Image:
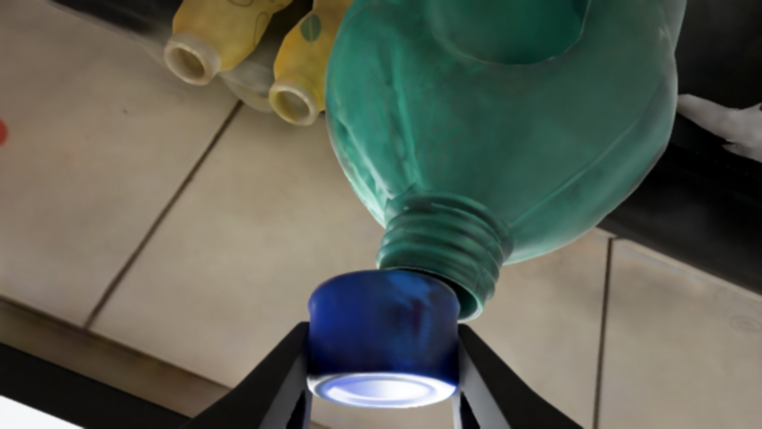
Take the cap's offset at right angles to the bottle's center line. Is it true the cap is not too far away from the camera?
Yes
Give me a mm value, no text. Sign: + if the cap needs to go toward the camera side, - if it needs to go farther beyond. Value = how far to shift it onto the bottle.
-3.3
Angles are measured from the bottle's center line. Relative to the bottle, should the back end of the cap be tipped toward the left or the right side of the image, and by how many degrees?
Toward the left side, 18 degrees
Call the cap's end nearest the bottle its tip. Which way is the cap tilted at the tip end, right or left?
Left
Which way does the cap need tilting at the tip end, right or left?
Right
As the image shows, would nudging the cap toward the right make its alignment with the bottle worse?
No
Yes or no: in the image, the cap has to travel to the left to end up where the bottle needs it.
No
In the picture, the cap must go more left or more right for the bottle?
More right
